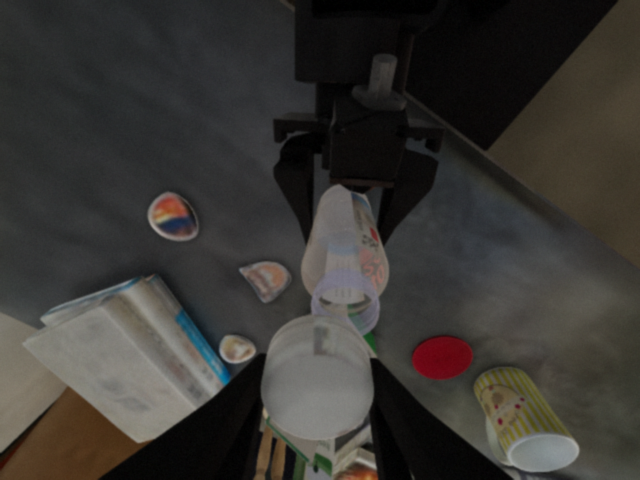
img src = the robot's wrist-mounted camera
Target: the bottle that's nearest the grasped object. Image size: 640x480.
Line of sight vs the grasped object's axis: 38°
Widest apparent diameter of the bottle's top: 68 px
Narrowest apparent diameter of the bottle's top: 54 px
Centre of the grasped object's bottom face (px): (317, 358)
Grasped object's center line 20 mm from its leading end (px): (317, 397)
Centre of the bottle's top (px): (345, 314)
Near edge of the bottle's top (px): (347, 285)
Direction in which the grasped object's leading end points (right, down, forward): [0.01, -0.23, 0.97]
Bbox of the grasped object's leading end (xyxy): [268, 312, 367, 399]
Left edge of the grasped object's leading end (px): (267, 356)
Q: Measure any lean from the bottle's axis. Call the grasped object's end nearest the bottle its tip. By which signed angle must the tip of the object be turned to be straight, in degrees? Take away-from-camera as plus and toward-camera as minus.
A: -10°
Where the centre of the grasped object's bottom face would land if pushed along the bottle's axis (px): (322, 313)
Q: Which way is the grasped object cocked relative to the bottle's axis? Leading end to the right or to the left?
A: Left
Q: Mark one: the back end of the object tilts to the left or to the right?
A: right
